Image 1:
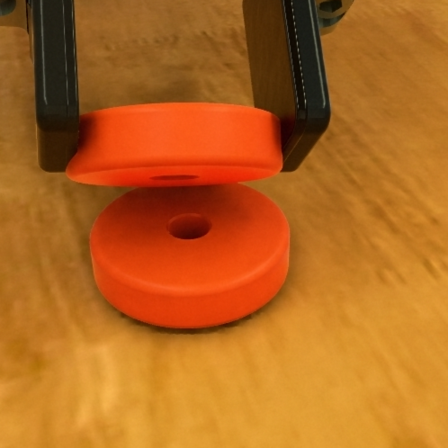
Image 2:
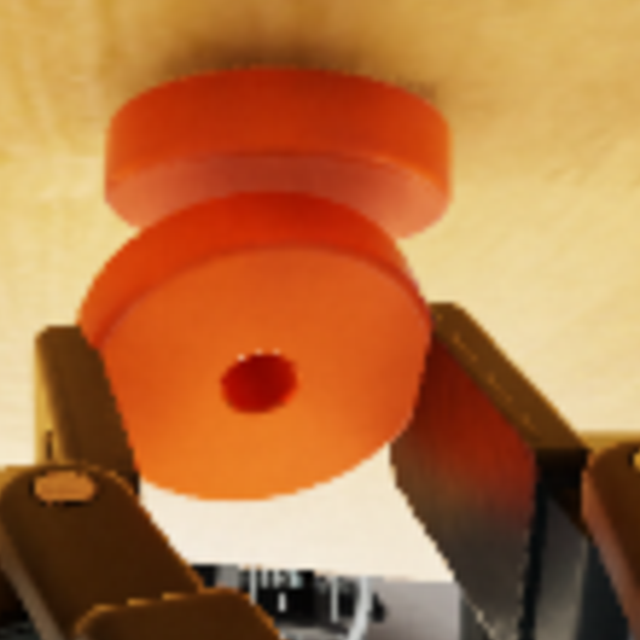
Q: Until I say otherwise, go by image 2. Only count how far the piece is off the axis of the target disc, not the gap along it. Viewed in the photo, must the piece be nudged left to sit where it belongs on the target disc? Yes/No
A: No

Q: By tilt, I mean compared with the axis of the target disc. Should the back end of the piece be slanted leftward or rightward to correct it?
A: It should be slanted leftward.

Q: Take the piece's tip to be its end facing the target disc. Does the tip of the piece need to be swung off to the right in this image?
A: Yes.

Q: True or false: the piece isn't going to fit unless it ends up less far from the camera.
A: True

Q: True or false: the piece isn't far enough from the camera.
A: False

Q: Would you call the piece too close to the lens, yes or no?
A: No

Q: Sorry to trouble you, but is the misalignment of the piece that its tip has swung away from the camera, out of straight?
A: Yes

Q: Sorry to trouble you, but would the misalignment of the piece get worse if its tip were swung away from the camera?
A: Yes

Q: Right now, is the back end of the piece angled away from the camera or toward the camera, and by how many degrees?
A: Toward the camera, 35 degrees
